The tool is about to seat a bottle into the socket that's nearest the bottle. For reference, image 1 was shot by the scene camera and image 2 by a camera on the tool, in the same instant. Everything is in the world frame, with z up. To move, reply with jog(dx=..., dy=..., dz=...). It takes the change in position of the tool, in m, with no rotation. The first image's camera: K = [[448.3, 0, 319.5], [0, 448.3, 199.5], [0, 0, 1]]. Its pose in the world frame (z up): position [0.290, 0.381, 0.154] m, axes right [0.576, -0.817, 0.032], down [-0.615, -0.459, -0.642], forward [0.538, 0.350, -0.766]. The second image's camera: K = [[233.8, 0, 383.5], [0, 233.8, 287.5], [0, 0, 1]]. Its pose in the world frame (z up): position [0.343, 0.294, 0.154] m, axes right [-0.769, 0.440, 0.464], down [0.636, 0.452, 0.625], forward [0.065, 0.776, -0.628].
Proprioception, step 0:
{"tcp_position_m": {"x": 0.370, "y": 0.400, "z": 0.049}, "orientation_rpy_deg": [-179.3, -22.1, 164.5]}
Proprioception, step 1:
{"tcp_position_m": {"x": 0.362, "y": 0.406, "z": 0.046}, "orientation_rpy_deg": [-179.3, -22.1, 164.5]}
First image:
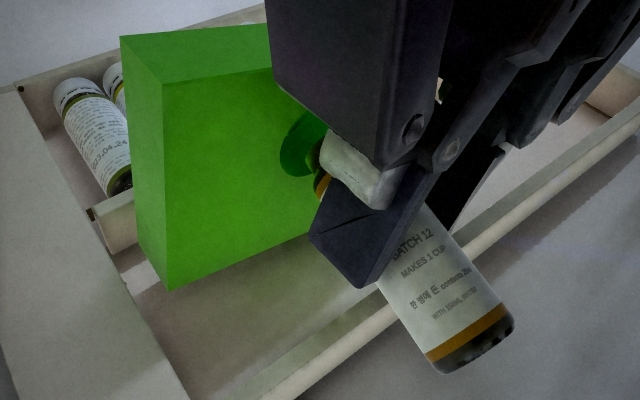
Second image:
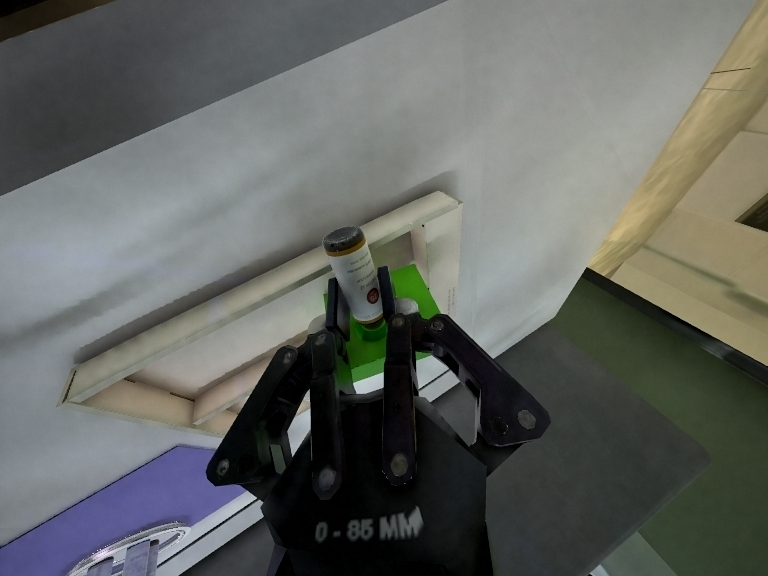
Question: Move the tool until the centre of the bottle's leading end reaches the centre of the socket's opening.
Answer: jog(dx=0.003, dy=0.007, dz=-0.003)

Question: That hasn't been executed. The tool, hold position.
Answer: jog(dx=0.000, dy=0.000, dz=0.000)
